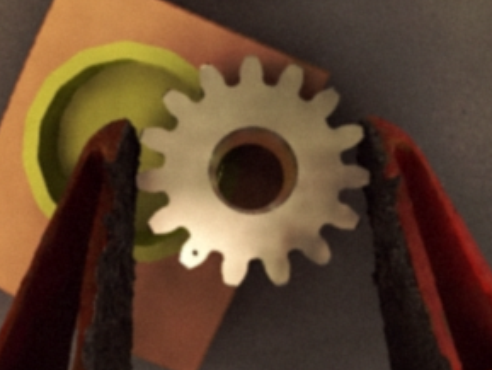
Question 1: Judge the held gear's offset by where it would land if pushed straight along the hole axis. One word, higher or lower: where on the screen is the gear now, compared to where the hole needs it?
lower

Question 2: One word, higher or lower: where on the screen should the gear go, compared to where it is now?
higher

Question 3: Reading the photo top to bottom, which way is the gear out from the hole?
Toward the bottom

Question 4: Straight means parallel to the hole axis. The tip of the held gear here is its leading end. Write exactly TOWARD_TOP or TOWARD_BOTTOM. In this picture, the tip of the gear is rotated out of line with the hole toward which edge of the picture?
TOWARD_BOTTOM

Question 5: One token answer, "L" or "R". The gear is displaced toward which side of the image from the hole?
R

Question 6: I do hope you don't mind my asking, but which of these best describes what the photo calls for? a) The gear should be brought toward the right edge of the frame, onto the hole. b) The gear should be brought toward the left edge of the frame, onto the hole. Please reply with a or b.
b

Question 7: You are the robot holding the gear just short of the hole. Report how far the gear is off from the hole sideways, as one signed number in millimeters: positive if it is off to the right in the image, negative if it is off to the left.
+29.1 mm
